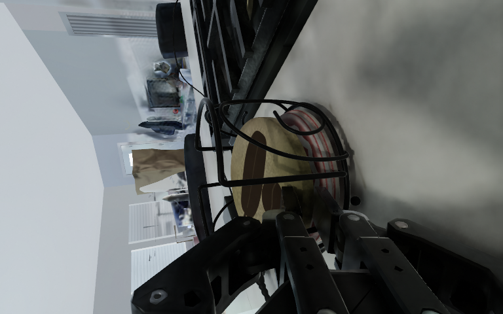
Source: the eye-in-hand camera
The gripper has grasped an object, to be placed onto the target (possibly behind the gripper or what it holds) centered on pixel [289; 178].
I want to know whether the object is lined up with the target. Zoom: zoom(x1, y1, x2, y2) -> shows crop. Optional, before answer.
zoom(130, 24, 420, 314)
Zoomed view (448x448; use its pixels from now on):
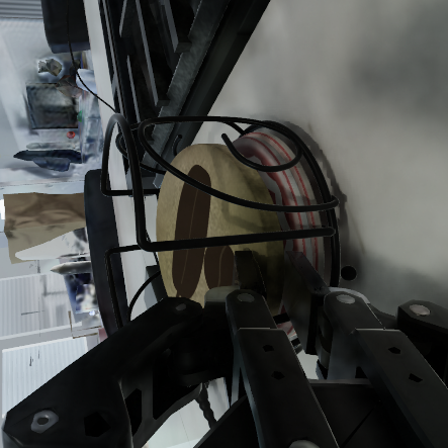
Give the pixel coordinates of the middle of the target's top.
(246, 238)
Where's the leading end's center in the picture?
(215, 245)
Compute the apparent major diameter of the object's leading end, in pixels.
208
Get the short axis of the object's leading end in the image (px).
112
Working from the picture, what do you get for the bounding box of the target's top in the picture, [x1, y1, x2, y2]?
[209, 136, 305, 343]
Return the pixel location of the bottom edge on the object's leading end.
(230, 349)
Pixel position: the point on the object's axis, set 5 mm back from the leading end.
(207, 247)
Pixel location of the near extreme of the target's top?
(302, 231)
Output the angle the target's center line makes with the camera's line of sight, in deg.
65
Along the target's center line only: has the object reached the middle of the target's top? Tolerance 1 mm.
No
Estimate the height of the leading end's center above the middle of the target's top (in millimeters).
16.7
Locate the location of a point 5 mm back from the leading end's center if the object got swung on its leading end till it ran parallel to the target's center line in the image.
(206, 247)
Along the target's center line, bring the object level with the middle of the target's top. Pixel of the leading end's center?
(246, 241)
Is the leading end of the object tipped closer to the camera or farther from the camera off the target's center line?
Farther
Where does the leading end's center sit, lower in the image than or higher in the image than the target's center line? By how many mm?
1.4 mm lower
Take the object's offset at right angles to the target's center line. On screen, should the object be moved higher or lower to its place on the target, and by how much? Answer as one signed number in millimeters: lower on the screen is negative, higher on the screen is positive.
+1.4 mm
